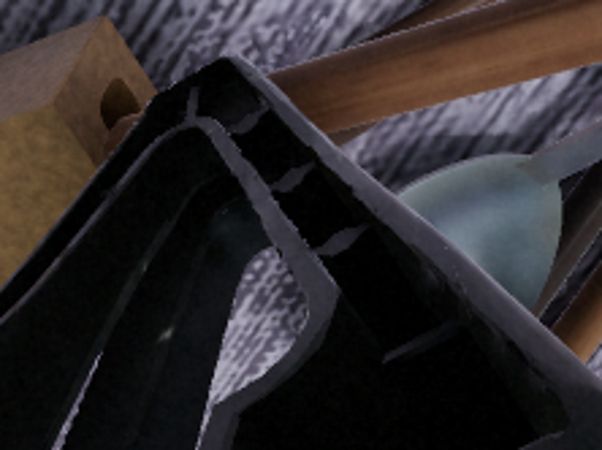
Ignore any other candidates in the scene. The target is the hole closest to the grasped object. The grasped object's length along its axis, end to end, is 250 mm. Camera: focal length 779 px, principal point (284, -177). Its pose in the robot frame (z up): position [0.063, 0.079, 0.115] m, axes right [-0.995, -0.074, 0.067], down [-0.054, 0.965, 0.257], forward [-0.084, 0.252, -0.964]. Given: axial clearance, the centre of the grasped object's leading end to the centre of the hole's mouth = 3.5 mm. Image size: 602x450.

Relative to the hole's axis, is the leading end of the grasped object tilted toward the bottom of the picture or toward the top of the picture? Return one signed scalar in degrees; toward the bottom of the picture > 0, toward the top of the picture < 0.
-1

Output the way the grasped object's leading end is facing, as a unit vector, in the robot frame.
[0.76, 0.54, -0.36]

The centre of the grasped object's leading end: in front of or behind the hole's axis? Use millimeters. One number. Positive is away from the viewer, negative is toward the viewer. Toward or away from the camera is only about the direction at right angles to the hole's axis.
-7.0

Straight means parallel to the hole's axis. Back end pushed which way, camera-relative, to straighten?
Away from the camera.

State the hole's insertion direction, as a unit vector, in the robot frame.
[0.82, 0.51, -0.24]

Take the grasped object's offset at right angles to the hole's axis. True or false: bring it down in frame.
False

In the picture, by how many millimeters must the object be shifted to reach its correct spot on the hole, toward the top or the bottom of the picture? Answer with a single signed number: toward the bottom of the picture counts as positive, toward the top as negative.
-5.0 mm
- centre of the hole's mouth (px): (121, 112)
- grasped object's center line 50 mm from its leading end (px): (471, 52)
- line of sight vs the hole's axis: 55°
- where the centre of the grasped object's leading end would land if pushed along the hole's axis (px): (100, 158)
